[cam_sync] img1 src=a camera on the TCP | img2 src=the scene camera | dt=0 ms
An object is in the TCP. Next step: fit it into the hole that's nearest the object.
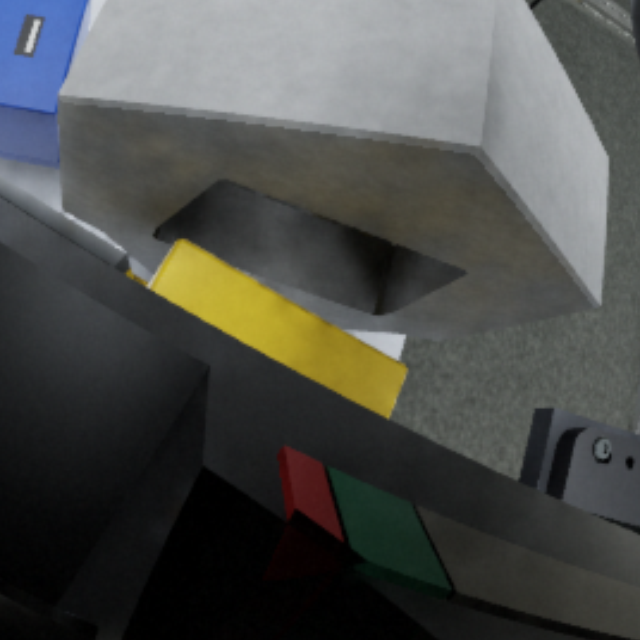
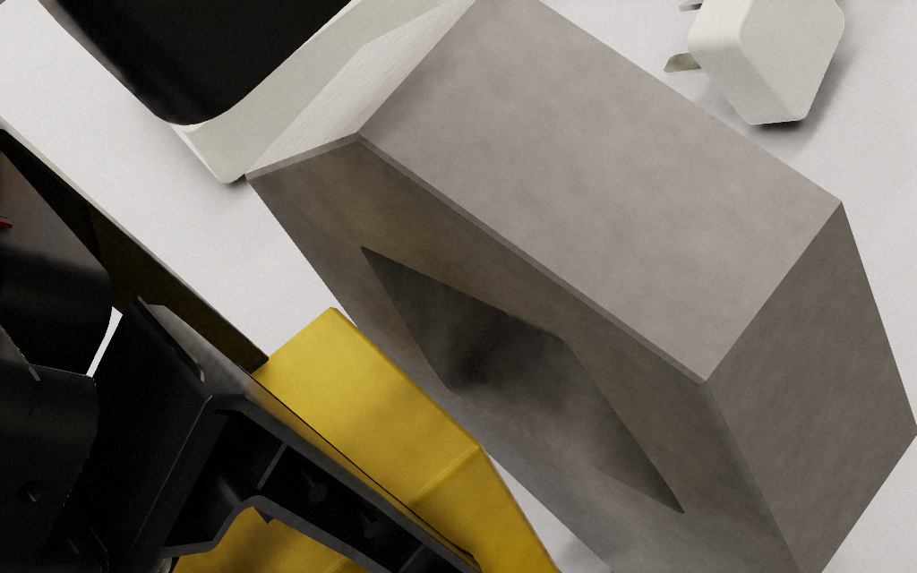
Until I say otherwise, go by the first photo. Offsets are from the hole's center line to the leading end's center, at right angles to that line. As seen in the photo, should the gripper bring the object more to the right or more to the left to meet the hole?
It should bring it more to the right.

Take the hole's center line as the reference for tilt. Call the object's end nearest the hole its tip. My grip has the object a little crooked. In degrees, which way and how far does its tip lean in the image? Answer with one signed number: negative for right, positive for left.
-10°

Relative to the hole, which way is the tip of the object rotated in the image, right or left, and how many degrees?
Right, 10 degrees

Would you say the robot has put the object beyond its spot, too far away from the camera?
Yes

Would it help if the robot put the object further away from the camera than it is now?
No

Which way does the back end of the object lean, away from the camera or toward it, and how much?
Toward the camera, 6 degrees.

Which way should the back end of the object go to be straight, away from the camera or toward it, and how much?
Away from the camera, 6 degrees.
